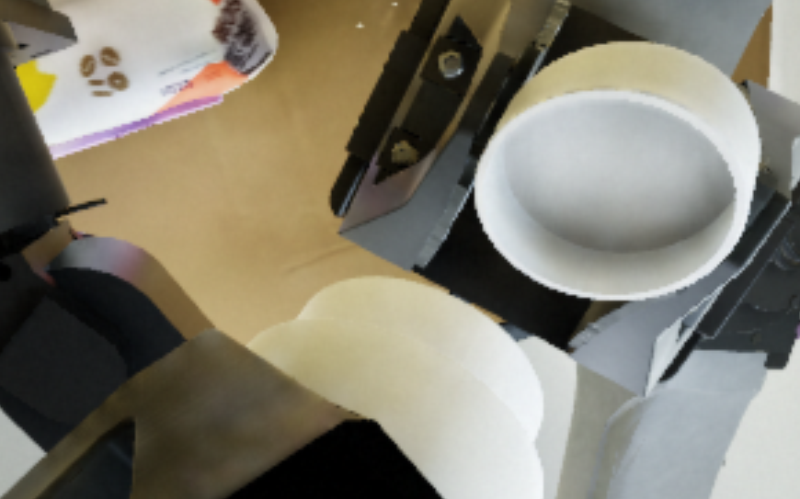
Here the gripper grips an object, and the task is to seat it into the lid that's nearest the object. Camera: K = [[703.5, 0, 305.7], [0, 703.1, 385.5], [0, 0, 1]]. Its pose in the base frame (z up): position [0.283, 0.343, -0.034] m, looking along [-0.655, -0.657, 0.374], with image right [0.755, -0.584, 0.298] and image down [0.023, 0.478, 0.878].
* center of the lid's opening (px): (598, 208)
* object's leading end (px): (411, 380)
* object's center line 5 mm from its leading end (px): (394, 412)
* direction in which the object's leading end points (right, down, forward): [0.45, -0.70, 0.55]
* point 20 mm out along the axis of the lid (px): (557, 315)
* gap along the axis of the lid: 35.4 mm
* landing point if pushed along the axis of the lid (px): (508, 186)
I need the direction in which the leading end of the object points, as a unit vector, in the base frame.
[-0.03, -0.96, -0.27]
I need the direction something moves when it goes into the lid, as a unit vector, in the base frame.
[0.00, -0.94, -0.35]
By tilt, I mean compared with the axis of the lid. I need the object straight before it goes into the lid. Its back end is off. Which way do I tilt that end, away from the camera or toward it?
Away from the camera.
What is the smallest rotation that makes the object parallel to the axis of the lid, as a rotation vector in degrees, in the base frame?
[4, -1, 2]
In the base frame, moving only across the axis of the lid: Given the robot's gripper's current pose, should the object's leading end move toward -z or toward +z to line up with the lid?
+z
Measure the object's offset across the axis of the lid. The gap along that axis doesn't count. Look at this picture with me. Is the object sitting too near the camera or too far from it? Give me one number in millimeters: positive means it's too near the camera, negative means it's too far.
-1.5 mm
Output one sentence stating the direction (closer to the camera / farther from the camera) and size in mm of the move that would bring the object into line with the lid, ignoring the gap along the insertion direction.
Move it 1.5 mm closer to the camera.
